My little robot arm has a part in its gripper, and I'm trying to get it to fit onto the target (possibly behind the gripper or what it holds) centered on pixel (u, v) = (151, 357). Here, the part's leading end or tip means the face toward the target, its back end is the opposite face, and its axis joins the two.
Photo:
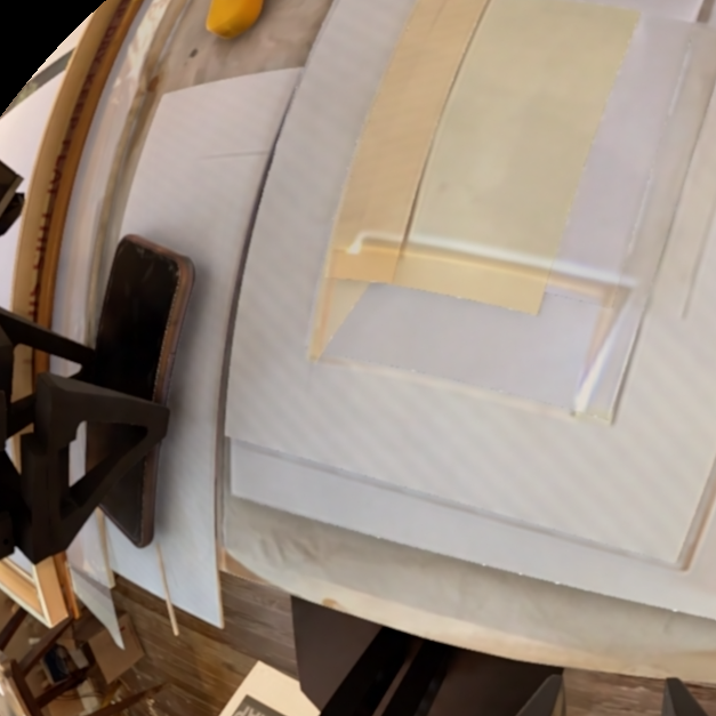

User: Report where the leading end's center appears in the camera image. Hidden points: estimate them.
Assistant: [131, 393]
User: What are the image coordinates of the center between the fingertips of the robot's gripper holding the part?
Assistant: [132, 391]
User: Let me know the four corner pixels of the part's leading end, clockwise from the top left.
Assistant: [133, 232], [203, 262], [155, 550], [95, 488]
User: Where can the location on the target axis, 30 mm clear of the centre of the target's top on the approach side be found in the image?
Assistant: [105, 365]
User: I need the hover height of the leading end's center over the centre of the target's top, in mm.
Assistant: 4.9
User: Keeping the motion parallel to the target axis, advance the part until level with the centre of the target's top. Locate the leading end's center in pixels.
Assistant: [138, 391]
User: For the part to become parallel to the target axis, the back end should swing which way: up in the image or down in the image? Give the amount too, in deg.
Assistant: 2° down
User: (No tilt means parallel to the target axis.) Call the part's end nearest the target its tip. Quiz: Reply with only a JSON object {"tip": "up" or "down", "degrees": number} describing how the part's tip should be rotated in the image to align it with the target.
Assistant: {"tip": "up", "degrees": 2}
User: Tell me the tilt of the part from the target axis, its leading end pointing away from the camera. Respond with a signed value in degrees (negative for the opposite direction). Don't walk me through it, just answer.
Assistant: -5
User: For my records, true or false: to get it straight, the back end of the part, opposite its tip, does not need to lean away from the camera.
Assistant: True
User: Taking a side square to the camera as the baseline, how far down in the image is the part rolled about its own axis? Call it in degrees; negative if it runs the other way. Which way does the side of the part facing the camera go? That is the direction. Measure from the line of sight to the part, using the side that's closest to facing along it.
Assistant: 26
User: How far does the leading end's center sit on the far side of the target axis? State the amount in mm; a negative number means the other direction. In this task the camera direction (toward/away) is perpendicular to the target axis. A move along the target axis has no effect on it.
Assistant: 14.6
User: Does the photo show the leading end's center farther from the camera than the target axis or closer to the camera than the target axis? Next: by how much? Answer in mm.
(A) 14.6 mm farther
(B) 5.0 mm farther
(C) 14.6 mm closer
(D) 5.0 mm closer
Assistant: A
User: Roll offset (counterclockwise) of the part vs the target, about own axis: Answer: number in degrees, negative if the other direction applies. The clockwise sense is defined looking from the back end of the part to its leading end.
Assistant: -11
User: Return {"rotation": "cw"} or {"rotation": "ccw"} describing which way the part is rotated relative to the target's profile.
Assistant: {"rotation": "cw"}
